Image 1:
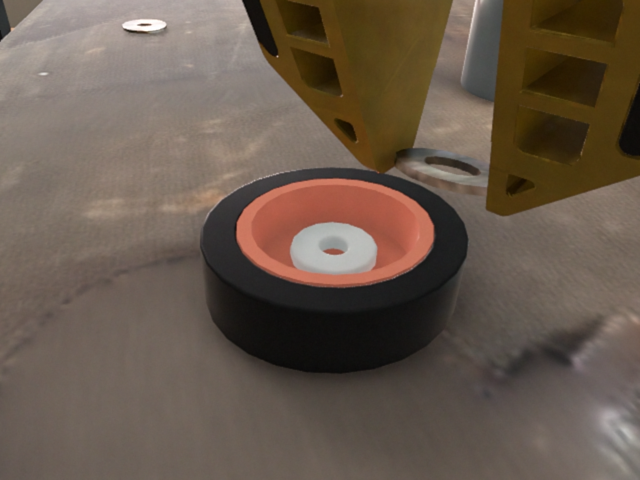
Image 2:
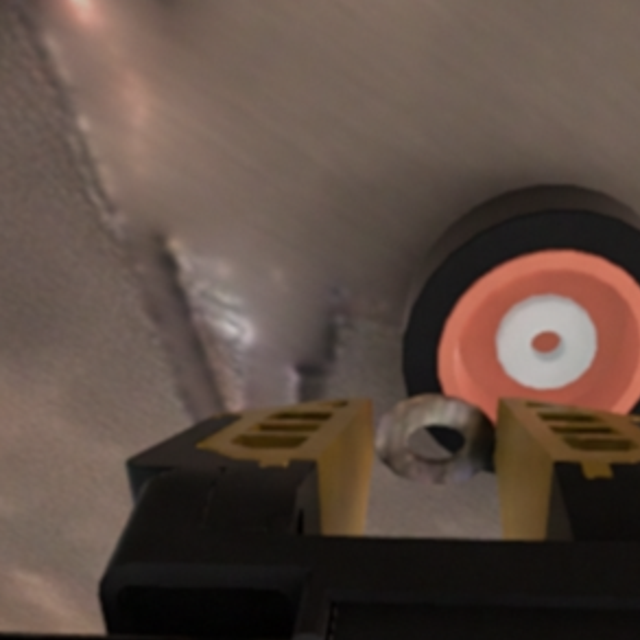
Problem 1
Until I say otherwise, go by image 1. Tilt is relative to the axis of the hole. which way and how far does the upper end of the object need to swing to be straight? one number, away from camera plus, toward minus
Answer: -11°
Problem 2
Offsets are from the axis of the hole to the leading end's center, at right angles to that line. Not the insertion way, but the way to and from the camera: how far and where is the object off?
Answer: 5.9 mm too close to the camera
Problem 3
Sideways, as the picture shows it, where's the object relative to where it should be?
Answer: Too far right
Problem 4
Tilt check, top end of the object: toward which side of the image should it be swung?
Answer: Left
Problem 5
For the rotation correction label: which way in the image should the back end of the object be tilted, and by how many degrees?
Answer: Left, 6°
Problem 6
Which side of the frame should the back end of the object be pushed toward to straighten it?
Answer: Left
